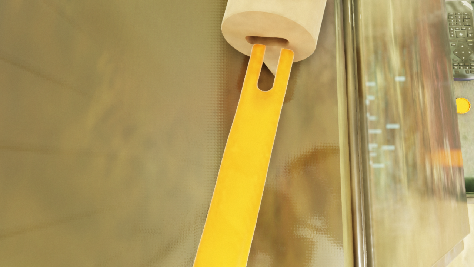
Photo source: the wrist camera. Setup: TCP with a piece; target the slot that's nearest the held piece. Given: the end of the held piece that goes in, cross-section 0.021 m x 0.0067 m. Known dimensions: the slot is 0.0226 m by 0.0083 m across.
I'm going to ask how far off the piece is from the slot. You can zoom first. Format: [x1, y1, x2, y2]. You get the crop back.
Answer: [210, 0, 390, 180]
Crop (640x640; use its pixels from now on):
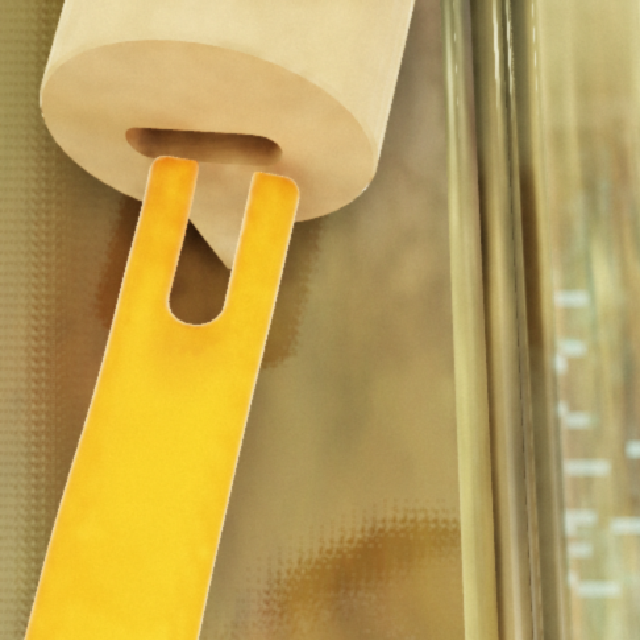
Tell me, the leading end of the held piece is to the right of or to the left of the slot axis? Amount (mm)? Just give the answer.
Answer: 4 mm right
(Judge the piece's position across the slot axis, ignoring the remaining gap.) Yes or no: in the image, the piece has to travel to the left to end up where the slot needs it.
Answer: Yes
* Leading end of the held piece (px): (226, 171)
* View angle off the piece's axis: 54°
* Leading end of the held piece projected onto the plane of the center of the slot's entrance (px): (231, 154)
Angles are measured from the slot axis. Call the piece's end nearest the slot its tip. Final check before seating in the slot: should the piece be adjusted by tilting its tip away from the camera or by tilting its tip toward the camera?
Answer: It should be adjusted by tilting its tip 9° toward the camera.
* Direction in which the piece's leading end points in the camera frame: [0.24, -0.93, 0.28]
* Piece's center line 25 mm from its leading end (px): (188, 330)
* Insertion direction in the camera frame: [0.25, -0.96, 0.12]
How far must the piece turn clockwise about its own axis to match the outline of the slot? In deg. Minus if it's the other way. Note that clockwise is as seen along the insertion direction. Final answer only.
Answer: -14
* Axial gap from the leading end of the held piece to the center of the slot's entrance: 3 mm
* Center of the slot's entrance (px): (202, 147)
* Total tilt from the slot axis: 9°
